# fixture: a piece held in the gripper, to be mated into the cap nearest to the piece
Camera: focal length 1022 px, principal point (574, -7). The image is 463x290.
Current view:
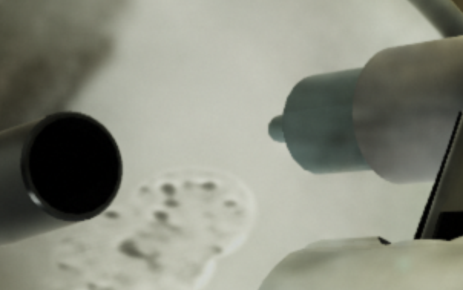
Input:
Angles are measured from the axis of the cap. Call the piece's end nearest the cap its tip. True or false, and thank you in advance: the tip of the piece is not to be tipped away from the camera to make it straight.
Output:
True
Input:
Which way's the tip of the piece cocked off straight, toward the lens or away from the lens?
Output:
Away
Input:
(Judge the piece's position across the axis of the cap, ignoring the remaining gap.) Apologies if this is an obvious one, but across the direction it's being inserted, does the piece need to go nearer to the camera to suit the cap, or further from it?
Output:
nearer
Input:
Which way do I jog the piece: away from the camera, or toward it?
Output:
toward
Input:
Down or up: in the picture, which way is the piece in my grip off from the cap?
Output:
down
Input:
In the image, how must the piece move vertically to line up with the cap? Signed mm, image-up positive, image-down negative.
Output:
+3 mm
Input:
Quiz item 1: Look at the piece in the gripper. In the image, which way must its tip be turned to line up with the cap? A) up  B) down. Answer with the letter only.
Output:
B
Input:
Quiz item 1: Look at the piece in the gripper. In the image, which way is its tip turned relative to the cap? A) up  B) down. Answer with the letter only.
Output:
A
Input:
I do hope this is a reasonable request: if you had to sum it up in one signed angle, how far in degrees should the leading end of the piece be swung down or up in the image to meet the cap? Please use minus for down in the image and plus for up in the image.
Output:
-7°
